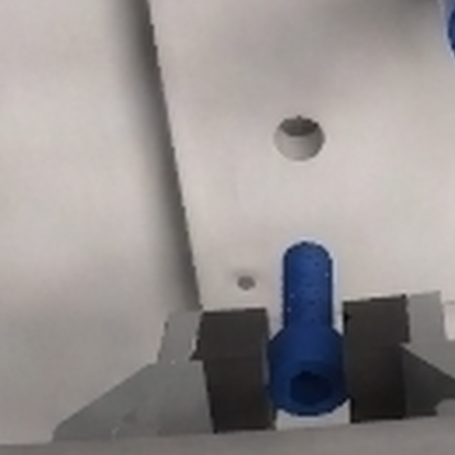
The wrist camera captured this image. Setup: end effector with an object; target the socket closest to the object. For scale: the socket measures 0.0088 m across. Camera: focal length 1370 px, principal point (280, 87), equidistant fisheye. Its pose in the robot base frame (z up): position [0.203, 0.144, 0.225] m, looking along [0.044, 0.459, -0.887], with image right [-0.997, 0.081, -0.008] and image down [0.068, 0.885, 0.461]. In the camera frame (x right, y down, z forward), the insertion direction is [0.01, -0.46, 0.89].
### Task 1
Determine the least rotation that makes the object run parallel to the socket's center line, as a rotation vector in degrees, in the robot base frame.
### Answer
[7, 0, 0]

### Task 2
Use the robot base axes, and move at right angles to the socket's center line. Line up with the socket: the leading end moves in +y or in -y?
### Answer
-y

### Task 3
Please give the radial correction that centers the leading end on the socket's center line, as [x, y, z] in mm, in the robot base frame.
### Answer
[0.9, -3.4, 0.0]

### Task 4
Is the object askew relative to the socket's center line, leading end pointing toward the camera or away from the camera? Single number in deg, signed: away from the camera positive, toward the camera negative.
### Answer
-7

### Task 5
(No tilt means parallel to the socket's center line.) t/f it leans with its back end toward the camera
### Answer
false

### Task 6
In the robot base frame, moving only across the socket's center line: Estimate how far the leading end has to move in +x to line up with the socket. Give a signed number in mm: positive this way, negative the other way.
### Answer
0.9

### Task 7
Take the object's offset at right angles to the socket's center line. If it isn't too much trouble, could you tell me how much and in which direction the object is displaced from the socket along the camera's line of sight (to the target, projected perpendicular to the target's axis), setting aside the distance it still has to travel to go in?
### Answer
3.3 mm away from the camera

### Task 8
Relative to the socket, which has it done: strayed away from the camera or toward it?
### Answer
away
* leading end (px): (306, 260)
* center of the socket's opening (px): (298, 139)
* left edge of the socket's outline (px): (273, 140)
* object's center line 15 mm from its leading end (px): (308, 327)
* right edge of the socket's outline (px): (323, 139)
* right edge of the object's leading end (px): (332, 260)
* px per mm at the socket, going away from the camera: 4.9
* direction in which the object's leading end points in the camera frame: [0.00, -0.57, 0.82]
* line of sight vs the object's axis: 42°
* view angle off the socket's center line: 30°
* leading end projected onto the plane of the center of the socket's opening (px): (305, 155)
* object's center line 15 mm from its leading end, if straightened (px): (307, 317)
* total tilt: 7°
